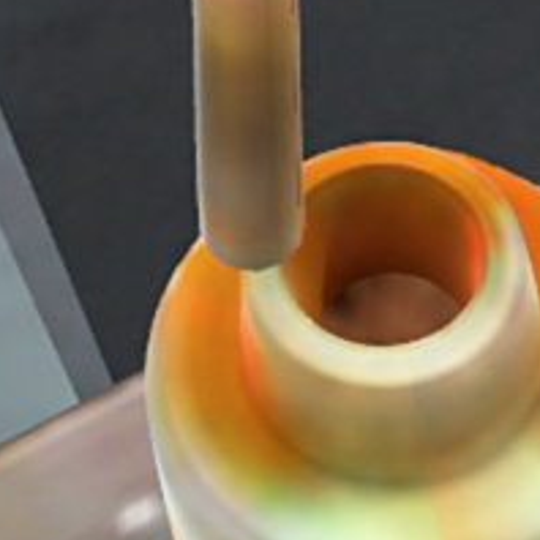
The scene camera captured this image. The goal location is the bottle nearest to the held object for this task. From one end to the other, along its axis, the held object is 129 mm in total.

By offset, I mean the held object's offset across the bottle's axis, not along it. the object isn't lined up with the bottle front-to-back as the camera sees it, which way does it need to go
back, away from the camera

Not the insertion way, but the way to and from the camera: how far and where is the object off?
3.7 mm too close to the camera

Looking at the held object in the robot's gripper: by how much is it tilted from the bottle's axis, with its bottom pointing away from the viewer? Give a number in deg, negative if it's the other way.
-5

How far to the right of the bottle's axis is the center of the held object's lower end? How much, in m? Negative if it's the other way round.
-0.0084
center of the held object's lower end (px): [254, 234]
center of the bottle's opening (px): [381, 254]
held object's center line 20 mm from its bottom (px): [215, 51]
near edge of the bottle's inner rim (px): [400, 346]
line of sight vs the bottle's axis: 28°
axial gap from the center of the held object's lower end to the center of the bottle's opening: 0.0133 m
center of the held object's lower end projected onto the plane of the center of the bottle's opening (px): [275, 321]
